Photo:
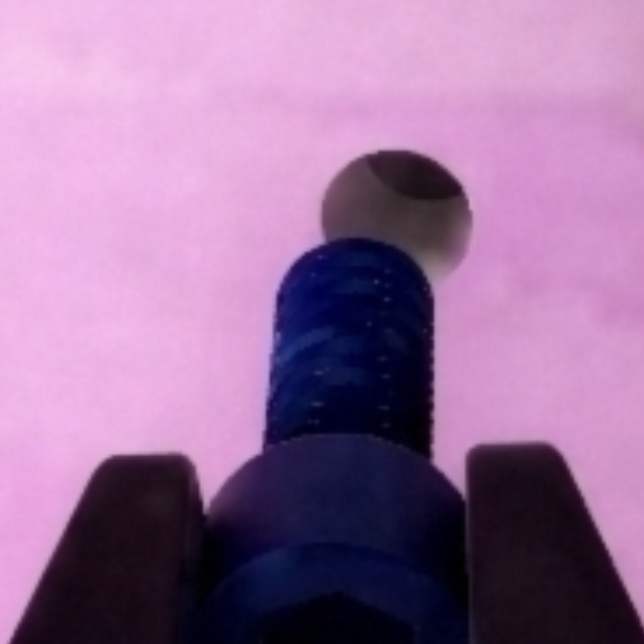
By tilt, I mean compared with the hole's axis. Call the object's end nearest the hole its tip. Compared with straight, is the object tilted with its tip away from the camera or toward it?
It's tilted with its tip toward the camera.
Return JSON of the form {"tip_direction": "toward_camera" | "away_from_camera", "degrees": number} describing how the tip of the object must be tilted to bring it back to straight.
{"tip_direction": "away_from_camera", "degrees": 5}
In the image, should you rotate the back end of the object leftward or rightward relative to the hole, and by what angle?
Leftward, 9°
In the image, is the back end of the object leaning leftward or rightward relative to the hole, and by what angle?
Rightward, 9°
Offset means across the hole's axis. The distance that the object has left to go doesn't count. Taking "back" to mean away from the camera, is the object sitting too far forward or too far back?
too far forward
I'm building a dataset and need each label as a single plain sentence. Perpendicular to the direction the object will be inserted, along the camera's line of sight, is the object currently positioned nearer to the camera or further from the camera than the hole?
It is positioned nearer to the camera.
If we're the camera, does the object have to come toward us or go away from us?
away from us
